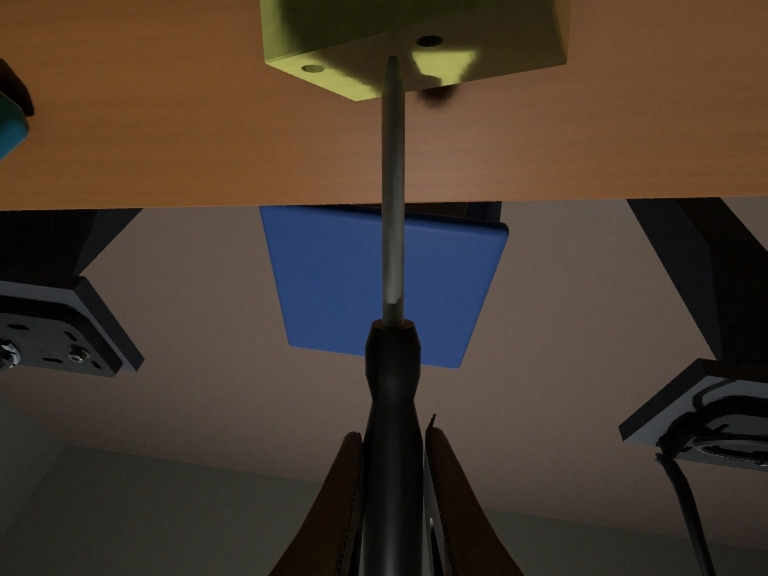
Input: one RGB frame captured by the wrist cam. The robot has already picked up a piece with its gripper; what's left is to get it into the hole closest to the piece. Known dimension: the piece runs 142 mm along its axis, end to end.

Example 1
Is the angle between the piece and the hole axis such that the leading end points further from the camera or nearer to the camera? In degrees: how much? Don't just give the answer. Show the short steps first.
If it were straight, the piece would be seen about 71° from end-on
It's seen about 70° from end-on
Its rear end leans 71 - 70 = 1° nearer to the camera, so its leading end points further from the camera
So: 1° further
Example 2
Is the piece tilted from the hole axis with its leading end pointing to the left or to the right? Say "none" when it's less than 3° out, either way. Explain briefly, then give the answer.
Leading end at (393, 57)
50 mm back along its center line: (393, 298)
If it were straight, that would be at (396, 297)
The difference has a component of 3.2 px to the left
At about 4.36 px/mm, that's 3.2 / 4.36 = 0.7 mm
Its rear end leans asin(0.7 / 50) = 1° that way, so its leading end points to the right
So: none
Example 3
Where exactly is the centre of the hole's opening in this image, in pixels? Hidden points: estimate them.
(429, 41)
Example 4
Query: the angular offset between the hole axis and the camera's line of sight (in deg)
70
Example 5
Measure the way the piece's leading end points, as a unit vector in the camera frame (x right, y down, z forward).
[0.00, -0.98, -0.20]
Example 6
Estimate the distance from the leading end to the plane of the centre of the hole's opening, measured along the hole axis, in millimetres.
2.7
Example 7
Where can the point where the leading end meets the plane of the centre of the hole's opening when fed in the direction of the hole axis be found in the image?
(392, 43)
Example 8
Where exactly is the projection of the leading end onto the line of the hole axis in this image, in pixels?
(429, 56)
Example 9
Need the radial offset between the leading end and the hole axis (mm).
7.3
